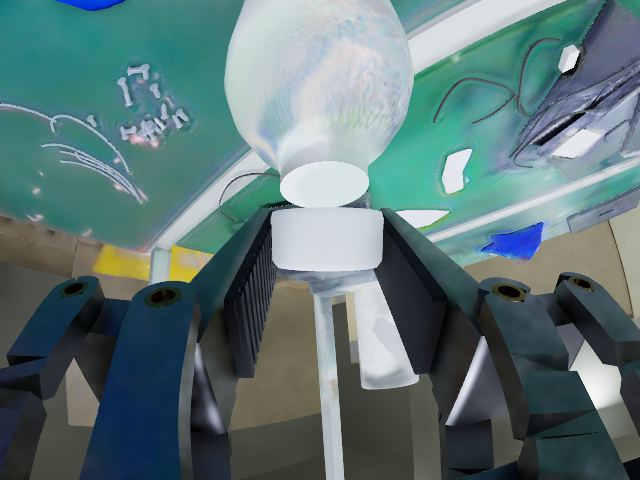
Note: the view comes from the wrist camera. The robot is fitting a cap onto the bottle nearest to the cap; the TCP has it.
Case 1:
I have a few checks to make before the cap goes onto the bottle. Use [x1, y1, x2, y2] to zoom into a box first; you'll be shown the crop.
[260, 130, 420, 290]
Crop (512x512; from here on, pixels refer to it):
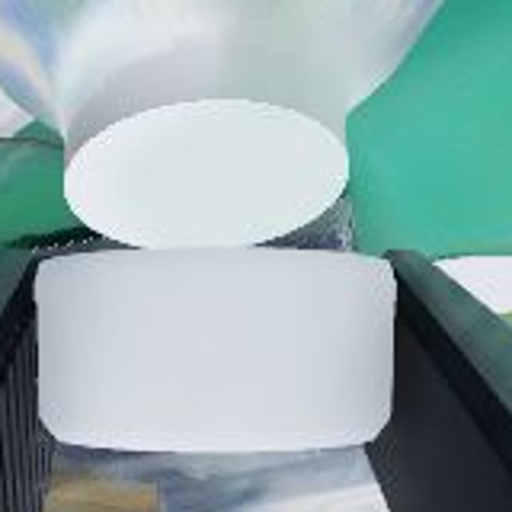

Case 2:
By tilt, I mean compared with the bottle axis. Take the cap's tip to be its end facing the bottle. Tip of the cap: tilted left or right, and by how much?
Right by 5°

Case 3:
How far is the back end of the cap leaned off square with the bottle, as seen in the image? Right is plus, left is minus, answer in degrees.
-5°

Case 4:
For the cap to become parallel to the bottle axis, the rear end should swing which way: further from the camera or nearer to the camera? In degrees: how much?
22 degrees nearer

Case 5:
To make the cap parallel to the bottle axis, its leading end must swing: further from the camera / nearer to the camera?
further

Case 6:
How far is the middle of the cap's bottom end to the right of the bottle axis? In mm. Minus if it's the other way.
0.0
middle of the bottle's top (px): (207, 184)
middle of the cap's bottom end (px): (214, 265)
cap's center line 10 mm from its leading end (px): (214, 365)
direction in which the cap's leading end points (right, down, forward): [0.00, -1.00, 0.00]
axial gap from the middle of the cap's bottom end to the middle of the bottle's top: 9.7 mm
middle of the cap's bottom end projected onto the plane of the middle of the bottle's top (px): (207, 183)
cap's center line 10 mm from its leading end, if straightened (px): (222, 358)
